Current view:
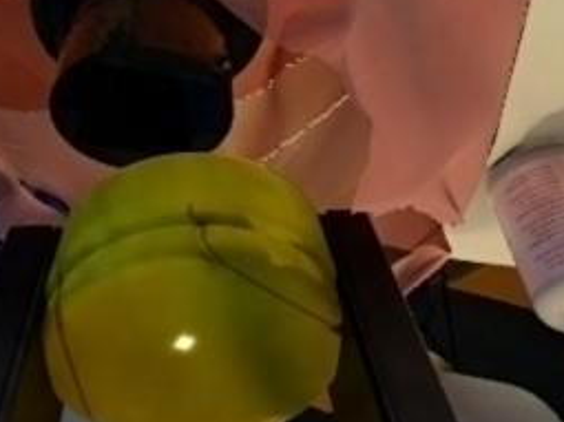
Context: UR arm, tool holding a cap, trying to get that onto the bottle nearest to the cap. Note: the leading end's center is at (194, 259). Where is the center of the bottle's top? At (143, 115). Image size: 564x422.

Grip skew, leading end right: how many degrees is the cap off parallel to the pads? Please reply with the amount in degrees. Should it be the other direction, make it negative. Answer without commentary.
1
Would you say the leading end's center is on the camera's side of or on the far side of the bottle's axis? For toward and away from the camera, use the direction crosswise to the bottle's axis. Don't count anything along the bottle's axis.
Far side
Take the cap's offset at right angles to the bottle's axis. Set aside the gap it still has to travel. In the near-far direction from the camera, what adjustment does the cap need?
Move it nearer the camera.
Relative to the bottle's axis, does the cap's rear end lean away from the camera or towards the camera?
Towards
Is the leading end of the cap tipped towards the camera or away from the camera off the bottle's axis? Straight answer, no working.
Away
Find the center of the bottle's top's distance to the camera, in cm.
10.7 cm
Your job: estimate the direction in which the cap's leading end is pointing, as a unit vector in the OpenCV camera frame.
[-0.06, -0.49, 0.87]
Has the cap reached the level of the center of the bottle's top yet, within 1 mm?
No
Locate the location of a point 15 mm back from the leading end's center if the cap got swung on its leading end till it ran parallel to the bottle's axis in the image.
(194, 362)
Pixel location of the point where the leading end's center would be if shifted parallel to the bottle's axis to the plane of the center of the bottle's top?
(194, 126)
